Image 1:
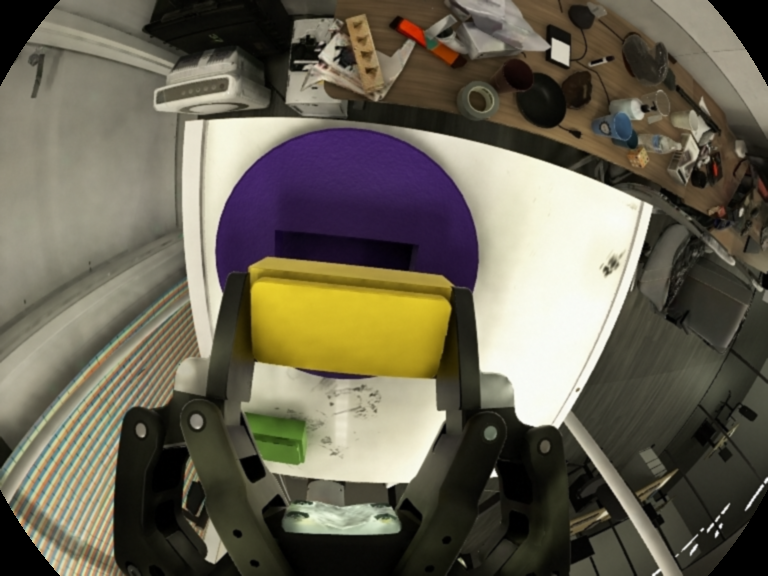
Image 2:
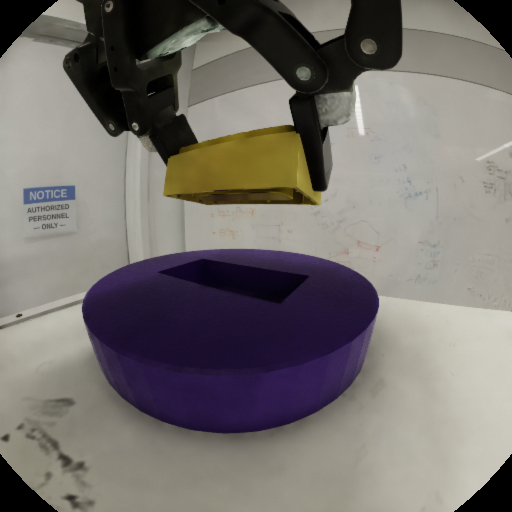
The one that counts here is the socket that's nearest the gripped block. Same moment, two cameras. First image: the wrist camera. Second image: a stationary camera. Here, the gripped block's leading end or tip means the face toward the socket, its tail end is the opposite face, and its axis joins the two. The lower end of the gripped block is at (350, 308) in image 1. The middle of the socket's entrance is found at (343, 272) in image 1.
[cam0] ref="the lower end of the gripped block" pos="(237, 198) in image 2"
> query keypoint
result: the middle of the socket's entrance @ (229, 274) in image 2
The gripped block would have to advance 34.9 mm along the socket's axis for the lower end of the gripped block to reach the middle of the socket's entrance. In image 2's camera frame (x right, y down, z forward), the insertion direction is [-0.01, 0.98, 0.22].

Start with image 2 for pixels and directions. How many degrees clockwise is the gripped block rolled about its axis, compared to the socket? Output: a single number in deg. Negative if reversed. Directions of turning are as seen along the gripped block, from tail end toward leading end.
0
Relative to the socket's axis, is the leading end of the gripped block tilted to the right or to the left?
Left
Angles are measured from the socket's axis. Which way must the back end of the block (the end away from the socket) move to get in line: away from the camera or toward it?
Toward it
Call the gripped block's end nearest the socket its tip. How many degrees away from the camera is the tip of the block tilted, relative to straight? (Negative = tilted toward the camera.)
-7°
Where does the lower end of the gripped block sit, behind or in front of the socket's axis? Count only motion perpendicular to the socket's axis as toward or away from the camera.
In front
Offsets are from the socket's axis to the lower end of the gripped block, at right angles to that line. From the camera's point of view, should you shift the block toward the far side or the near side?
The far side
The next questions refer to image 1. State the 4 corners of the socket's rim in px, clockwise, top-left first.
(275, 230), (419, 244), (406, 311), (274, 298)
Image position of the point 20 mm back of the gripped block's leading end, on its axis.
(348, 329)
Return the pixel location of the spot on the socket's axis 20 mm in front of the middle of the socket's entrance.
(339, 289)
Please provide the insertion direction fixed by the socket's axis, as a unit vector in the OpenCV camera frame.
[-0.05, -0.40, 0.91]
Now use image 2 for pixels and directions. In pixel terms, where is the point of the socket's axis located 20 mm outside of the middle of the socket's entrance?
(228, 231)
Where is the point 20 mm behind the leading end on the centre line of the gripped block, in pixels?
(242, 154)
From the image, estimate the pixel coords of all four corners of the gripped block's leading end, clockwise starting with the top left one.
(162, 195), (296, 186), (320, 205), (207, 205)
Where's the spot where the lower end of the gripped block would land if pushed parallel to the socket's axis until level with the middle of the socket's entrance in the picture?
(238, 276)
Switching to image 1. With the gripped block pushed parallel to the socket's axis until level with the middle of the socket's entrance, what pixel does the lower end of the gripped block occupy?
(354, 273)
